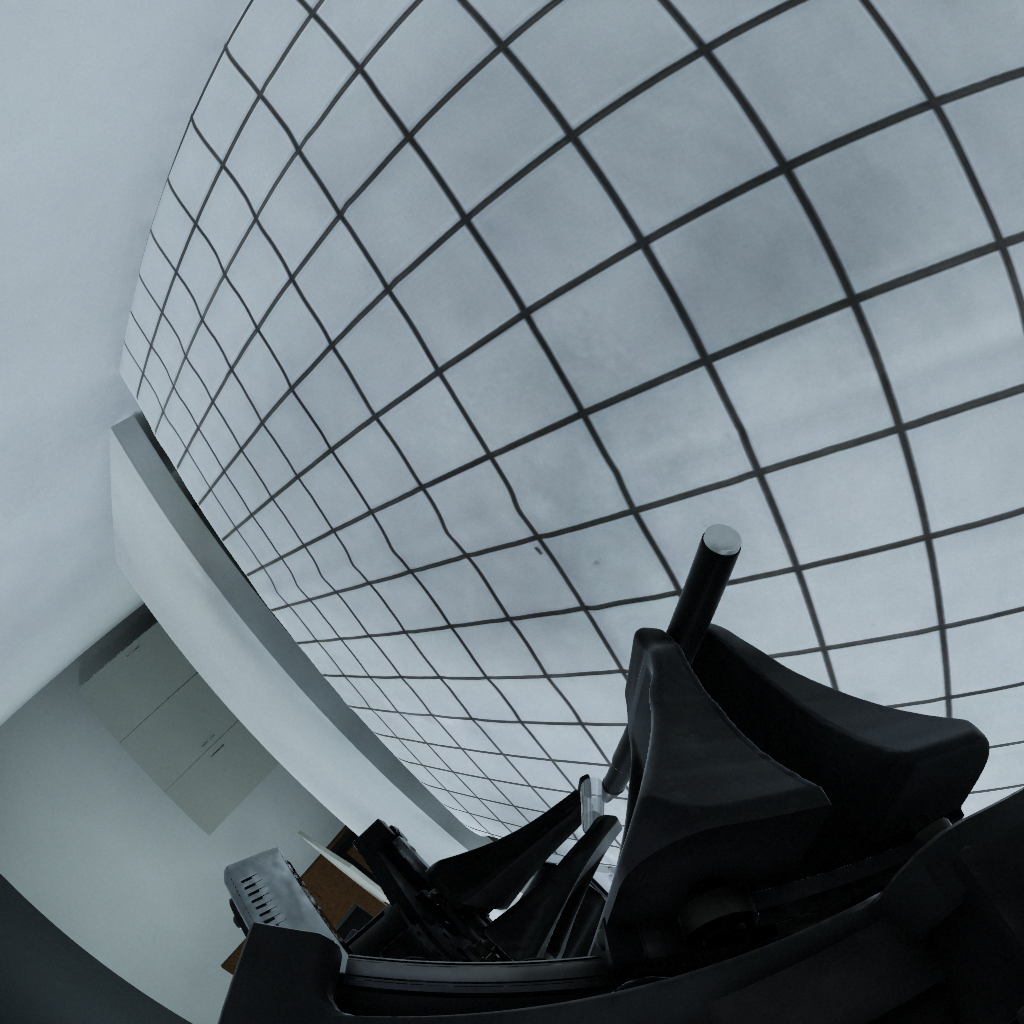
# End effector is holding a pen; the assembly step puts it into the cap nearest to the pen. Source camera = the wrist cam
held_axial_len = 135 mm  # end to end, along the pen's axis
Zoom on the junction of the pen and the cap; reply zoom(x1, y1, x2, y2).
zoom(550, 740, 650, 840)
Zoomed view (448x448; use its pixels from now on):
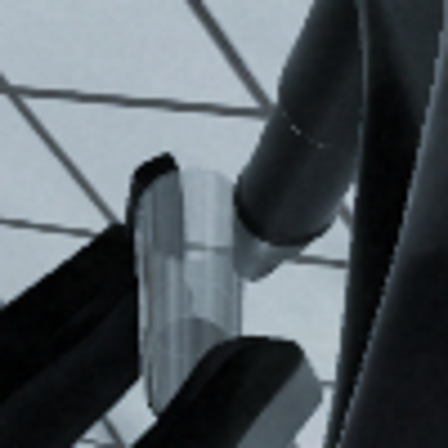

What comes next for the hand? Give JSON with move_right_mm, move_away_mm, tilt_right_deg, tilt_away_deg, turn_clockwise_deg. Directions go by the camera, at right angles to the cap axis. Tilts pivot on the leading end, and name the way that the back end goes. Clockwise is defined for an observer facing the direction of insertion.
{"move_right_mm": -5.3, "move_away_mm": 6.0, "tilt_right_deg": -9, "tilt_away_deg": 5, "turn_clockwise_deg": 0}

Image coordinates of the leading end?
(252, 263)

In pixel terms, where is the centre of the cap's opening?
(191, 214)

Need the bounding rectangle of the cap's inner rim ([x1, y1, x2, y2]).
[139, 170, 243, 259]

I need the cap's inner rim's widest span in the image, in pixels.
104 px

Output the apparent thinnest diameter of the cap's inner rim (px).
88 px

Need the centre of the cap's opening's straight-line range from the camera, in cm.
21.6 cm

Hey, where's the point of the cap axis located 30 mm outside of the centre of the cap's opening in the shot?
(191, 45)

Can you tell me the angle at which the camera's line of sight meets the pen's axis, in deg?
23°

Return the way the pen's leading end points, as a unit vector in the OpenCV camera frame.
[-0.03, 0.78, 0.63]

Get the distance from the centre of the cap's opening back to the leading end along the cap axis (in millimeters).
2.2 mm

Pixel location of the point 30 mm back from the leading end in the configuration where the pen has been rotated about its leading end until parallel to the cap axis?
(259, 96)

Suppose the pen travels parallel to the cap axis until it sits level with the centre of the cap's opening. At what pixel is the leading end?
(251, 274)
